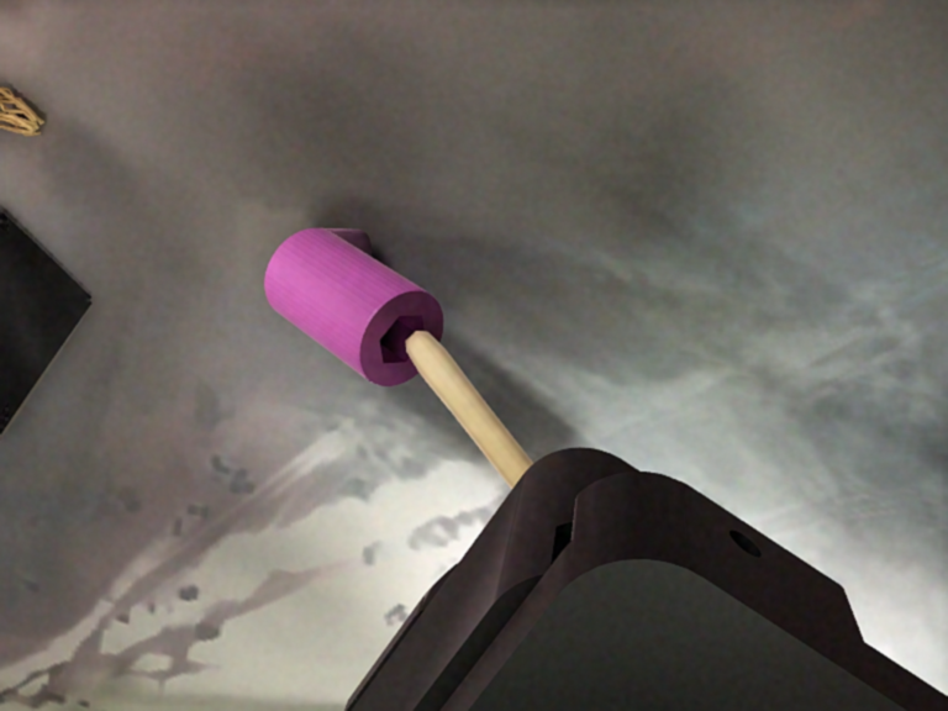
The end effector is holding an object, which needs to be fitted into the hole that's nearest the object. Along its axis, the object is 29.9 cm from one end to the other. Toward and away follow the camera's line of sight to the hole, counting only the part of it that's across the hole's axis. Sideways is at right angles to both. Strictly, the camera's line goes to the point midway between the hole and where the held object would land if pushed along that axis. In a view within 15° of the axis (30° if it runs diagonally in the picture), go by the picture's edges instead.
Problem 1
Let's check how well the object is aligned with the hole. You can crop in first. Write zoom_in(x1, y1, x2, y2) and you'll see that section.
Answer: zoom_in(330, 270, 570, 510)
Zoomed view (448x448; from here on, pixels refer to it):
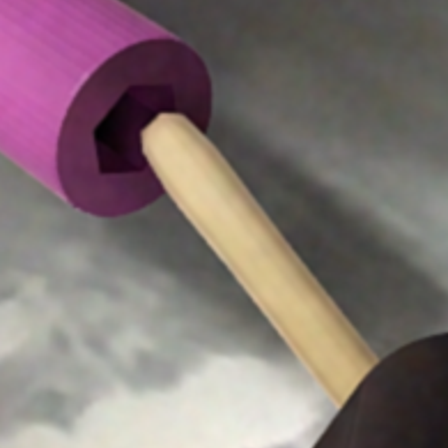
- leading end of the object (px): (157, 126)
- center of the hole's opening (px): (136, 129)
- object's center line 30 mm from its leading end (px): (290, 297)
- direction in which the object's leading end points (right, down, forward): [-0.48, -0.58, 0.65]
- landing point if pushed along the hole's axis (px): (149, 120)
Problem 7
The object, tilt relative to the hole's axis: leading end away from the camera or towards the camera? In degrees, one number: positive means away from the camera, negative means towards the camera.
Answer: 2
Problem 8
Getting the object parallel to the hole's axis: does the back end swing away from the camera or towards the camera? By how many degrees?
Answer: away, 2°
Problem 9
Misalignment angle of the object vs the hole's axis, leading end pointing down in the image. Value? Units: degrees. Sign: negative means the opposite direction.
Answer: -13
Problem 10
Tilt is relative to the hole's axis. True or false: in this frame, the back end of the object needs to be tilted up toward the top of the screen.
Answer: True
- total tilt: 13°
